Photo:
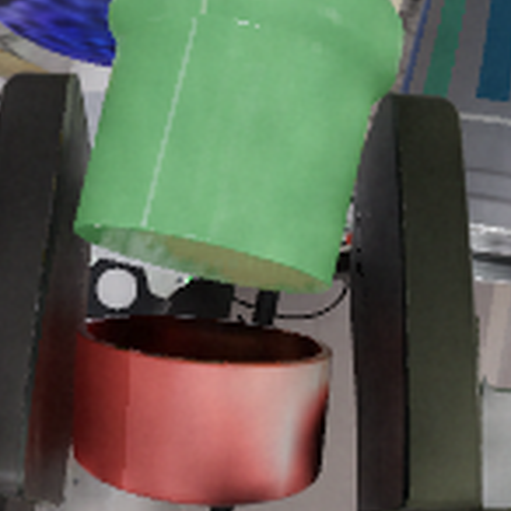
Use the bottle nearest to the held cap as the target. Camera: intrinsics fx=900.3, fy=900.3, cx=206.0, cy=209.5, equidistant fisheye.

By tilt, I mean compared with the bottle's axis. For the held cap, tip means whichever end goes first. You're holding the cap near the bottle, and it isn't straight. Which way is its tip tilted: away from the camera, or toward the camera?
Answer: toward

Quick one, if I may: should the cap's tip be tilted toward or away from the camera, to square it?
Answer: Away

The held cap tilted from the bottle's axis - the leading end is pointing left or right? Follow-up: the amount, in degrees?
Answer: left, 7.1°

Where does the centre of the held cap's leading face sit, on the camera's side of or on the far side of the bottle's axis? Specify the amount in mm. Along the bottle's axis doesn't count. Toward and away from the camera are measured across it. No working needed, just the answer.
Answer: far side, 13.6 mm

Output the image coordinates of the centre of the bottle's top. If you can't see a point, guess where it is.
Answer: (200, 263)

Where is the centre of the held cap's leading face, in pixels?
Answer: (205, 337)

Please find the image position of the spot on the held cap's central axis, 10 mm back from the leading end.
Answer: (195, 437)

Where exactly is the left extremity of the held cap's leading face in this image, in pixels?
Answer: (77, 324)

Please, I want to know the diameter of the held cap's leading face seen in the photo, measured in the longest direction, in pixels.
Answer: 258 px

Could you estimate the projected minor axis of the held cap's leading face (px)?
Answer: 46 px

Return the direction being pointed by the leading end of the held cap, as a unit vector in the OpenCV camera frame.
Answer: [0.09, -1.00, -0.04]

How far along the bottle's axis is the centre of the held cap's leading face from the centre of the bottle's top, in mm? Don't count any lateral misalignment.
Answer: 5.0 mm

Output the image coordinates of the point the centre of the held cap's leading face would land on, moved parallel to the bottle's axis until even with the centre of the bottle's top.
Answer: (216, 285)

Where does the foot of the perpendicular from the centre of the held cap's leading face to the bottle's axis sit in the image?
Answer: (187, 324)

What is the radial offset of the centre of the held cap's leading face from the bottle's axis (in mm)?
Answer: 13.7 mm
